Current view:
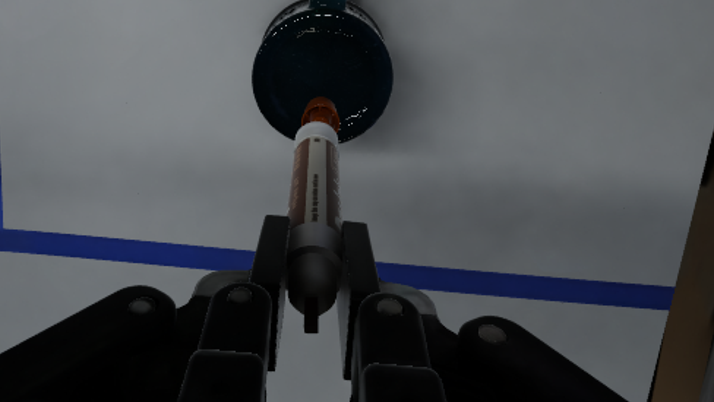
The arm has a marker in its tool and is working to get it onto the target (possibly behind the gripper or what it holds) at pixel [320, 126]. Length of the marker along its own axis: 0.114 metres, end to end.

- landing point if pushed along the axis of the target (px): (316, 125)
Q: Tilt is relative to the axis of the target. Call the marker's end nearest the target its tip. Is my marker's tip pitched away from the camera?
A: No.
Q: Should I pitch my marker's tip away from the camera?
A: Yes.
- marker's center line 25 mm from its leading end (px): (315, 166)
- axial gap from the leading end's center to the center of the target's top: 23.3 mm
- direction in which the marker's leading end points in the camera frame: [0.06, -0.29, 0.95]
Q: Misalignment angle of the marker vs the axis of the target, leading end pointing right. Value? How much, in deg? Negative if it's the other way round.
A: +0.2
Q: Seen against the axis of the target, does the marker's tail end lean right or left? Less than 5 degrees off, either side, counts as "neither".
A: neither
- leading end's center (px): (316, 141)
